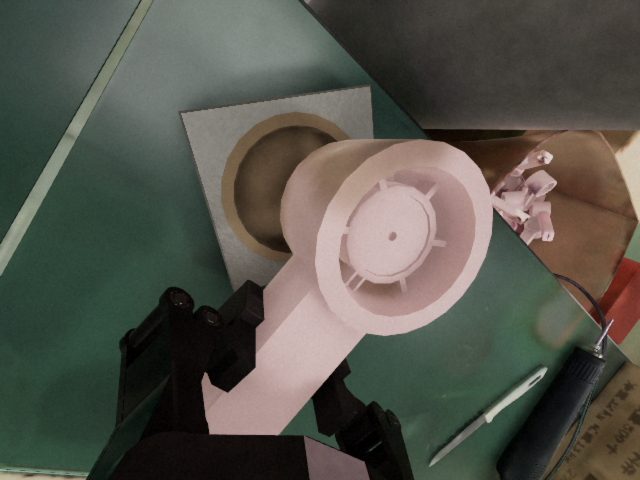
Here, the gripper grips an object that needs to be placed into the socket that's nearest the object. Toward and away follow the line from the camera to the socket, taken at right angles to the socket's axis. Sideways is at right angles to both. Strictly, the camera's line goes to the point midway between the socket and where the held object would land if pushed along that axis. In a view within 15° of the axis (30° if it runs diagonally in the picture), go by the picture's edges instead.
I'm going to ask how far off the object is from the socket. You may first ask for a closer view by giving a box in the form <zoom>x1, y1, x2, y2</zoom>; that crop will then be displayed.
<zoom>200, 70, 480, 350</zoom>
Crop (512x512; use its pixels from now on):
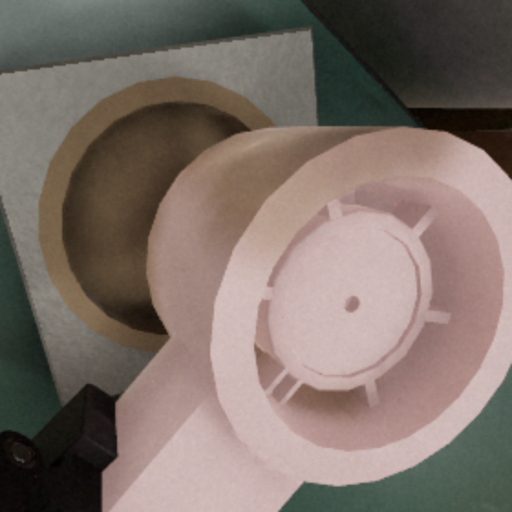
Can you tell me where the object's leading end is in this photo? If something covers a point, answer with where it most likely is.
(269,259)
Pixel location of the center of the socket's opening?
(182,226)
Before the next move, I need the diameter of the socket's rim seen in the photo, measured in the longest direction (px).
237
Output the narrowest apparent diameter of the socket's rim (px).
222
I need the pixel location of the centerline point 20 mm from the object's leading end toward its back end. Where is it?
(307,280)
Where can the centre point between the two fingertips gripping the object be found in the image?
(151,478)
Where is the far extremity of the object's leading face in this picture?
(356,310)
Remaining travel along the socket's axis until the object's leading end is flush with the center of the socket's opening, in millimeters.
30.0 mm
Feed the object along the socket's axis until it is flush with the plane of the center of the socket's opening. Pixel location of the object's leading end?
(222,233)
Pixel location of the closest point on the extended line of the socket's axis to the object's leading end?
(222,251)
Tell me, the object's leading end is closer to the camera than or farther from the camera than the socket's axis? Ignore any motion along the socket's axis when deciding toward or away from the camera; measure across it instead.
farther
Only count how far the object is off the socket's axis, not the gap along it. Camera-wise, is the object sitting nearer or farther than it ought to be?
farther
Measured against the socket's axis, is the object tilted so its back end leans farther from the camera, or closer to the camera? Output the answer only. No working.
closer
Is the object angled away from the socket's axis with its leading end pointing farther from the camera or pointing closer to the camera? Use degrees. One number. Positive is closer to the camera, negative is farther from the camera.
-3
